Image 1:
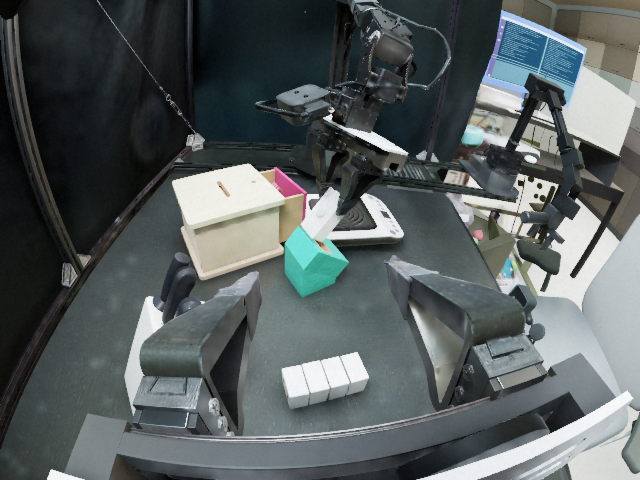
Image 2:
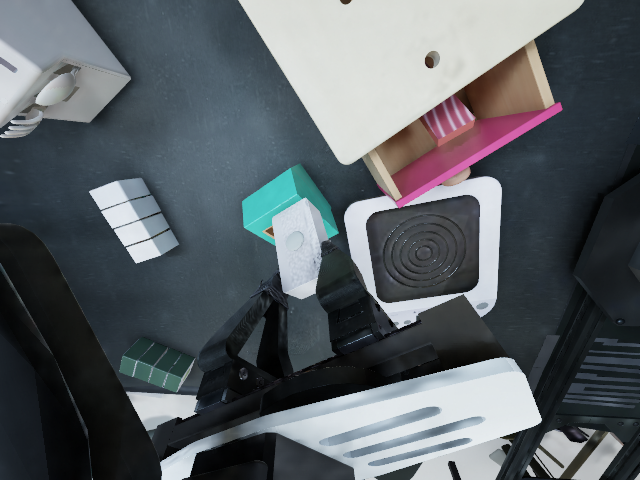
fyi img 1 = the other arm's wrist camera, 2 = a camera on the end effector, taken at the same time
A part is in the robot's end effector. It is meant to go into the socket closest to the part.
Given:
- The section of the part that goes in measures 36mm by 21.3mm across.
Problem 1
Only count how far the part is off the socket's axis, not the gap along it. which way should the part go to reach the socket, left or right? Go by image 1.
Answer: right
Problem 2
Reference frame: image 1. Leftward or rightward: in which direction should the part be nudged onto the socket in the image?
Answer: Rightward
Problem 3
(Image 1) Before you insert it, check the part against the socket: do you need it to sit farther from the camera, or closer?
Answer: Closer
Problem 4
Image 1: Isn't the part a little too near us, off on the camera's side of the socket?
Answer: No
